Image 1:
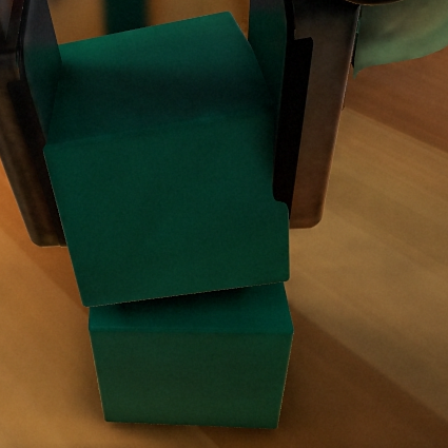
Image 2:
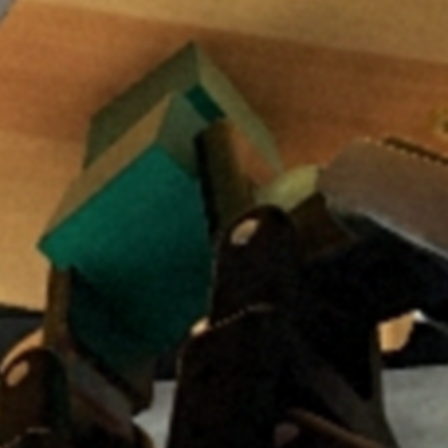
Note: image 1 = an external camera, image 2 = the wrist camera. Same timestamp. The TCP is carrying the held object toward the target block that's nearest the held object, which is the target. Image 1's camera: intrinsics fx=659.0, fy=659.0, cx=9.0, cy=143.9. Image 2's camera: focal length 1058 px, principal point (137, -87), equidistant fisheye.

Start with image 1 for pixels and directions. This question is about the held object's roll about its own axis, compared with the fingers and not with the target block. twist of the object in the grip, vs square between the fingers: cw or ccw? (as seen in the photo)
ccw
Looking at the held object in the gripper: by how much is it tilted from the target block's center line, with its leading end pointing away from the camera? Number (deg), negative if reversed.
-6
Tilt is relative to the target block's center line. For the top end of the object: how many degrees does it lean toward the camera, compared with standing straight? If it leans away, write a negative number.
-6°
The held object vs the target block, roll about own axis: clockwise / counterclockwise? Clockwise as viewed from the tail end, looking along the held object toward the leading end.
counterclockwise
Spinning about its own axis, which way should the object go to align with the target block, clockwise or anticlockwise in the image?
It should go clockwise.
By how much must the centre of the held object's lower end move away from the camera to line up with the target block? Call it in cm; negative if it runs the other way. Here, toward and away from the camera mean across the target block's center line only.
-0.16
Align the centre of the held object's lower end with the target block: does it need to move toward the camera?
yes
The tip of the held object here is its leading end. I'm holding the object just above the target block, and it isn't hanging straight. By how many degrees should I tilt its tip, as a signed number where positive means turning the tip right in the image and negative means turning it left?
-5°
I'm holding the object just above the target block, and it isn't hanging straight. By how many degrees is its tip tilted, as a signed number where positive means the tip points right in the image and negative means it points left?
5°
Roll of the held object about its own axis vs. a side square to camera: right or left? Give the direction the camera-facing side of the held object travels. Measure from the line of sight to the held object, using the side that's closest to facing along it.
right
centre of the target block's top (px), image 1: (182, 252)
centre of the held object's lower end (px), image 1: (168, 229)
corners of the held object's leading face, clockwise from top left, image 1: (76, 188), (240, 162), (291, 283), (82, 310)
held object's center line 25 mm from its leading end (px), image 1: (149, 96)
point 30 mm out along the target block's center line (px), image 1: (179, 107)
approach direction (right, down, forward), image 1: [0.18, 0.75, 0.63]
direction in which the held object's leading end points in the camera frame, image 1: [0.24, 0.82, 0.52]
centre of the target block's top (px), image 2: (186, 181)
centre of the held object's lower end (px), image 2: (173, 189)
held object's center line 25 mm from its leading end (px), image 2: (157, 245)
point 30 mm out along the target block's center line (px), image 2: (191, 254)
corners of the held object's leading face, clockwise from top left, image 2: (68, 183), (175, 88), (281, 194), (172, 283)
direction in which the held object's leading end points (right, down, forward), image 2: [0.14, -0.14, 0.98]
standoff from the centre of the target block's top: 0.39 cm
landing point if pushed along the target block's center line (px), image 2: (173, 181)
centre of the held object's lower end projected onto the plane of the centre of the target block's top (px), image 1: (169, 245)
